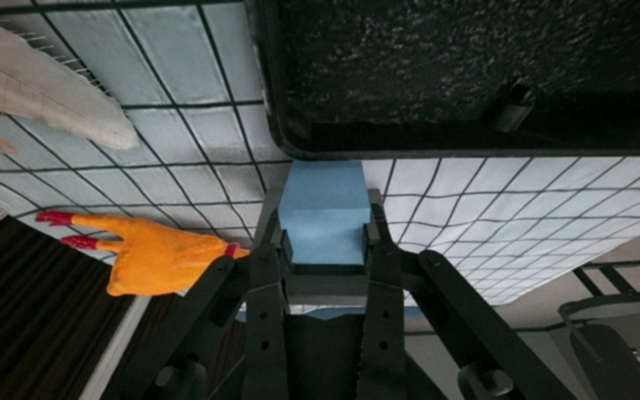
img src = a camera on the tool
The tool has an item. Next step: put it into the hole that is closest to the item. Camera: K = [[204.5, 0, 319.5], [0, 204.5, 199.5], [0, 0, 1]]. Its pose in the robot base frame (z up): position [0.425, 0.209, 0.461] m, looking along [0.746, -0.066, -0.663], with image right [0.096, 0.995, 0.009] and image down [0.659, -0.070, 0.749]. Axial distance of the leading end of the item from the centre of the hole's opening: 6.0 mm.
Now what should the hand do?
Tilt the item's rear end 2° right and 8° to the near side, pivoting on its leading end. Move the item 2.7 mm to the near side. Then slide it straight in.
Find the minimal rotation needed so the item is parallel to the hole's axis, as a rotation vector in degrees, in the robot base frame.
[1, 8, -2]
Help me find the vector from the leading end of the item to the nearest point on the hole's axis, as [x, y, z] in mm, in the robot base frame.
[0.0, 0.3, 2.7]
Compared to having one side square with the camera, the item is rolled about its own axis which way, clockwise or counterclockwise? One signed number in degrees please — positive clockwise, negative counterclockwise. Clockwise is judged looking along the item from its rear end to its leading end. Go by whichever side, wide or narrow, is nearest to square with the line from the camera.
+4
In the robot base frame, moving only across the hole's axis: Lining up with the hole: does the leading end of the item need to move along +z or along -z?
+z
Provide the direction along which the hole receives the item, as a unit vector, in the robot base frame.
[1.00, -0.07, 0.00]
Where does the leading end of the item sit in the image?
(327, 233)
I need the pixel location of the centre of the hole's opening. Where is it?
(328, 240)
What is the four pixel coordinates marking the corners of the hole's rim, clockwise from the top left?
(297, 212), (359, 213), (367, 276), (289, 274)
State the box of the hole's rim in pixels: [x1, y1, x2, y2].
[289, 212, 367, 276]
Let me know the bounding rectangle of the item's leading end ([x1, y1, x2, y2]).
[287, 209, 367, 264]
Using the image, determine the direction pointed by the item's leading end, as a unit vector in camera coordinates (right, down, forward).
[0.06, 0.76, 0.65]
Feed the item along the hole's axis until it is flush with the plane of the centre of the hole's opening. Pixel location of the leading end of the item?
(327, 237)
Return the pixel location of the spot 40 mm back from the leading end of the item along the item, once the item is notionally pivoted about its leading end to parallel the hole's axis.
(328, 196)
